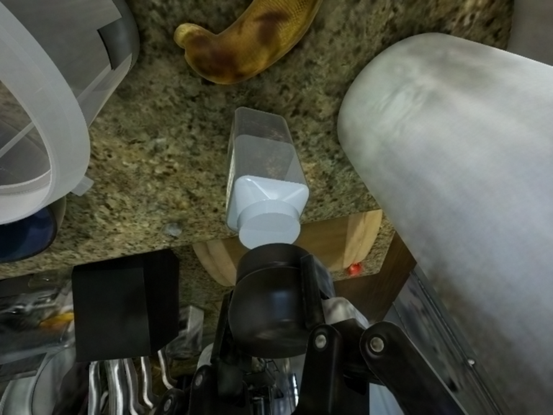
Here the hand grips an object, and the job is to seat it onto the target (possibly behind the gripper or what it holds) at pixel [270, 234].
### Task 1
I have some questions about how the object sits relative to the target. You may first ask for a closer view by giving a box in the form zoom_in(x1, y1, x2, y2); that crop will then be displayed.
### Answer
zoom_in(180, 160, 390, 370)
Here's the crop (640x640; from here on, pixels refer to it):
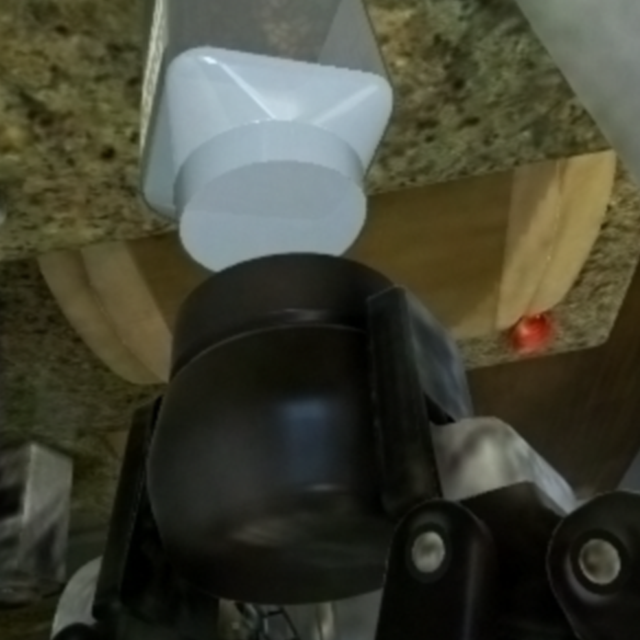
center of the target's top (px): [274, 228]
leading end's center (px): [292, 327]
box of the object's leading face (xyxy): [174, 250, 409, 389]
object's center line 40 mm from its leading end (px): [310, 540]
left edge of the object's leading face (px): [175, 340]
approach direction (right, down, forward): [-0.14, -0.70, 0.70]
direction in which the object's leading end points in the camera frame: [-0.07, -0.65, 0.75]
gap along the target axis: 22.2 mm
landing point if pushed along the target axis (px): [279, 240]
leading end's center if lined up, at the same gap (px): [287, 316]

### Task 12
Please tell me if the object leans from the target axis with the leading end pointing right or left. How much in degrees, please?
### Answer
right, 3 deg

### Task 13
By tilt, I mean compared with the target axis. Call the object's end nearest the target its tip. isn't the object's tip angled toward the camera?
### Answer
no

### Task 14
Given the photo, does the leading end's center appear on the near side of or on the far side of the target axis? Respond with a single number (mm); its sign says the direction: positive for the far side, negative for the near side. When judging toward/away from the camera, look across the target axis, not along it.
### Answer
+4.5

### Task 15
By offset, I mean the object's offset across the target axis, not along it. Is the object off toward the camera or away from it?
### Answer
away
